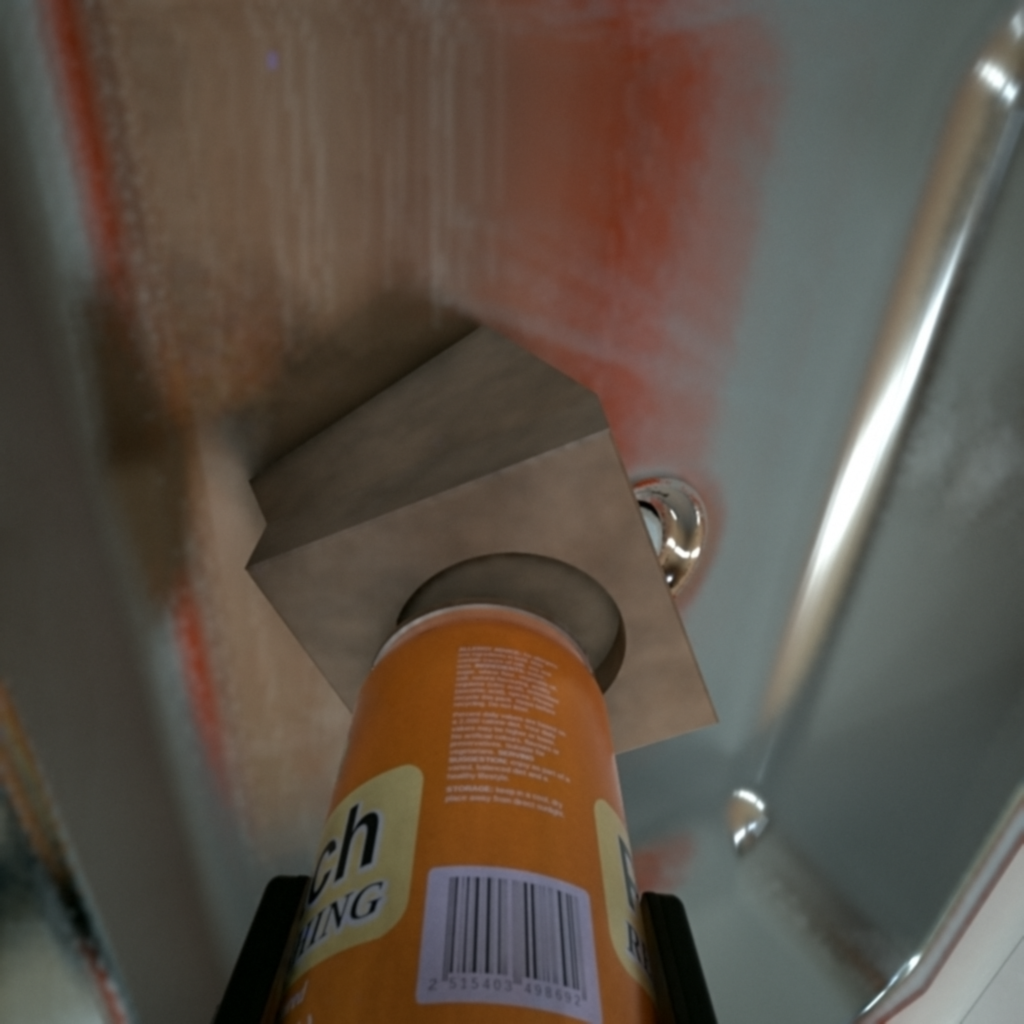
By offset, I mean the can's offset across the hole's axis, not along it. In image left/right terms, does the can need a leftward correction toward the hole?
No

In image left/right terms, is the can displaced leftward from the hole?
Yes

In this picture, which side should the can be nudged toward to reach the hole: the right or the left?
It should be nudged toward the right.

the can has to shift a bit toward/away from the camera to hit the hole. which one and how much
toward, 6.5 mm

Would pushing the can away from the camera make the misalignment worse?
Yes

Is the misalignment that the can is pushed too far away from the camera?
Yes
